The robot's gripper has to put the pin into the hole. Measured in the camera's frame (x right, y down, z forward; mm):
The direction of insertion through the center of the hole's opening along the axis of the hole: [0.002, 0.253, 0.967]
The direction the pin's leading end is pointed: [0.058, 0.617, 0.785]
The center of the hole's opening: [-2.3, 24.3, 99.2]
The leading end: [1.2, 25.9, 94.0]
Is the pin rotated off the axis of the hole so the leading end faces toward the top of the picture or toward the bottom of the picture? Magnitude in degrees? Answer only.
down, 23°
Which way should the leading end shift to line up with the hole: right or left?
left
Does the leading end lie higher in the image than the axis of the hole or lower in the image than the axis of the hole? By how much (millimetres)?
lower, 2.8 mm
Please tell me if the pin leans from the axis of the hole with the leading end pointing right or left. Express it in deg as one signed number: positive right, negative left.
3
